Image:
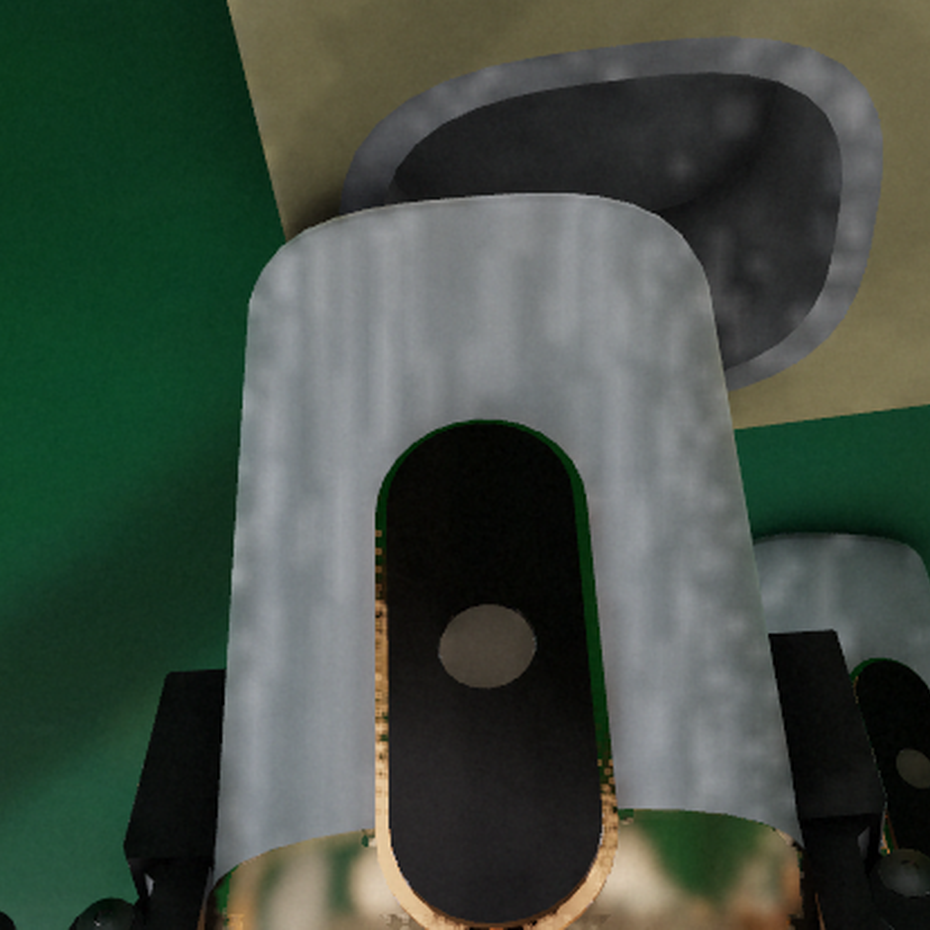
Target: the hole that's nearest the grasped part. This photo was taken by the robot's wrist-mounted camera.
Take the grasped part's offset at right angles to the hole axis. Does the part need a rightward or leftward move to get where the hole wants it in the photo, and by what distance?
Rightward, 16 mm
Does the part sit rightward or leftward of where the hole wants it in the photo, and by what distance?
Leftward, 16 mm
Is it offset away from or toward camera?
Away
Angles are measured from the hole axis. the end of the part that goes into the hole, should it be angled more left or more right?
left
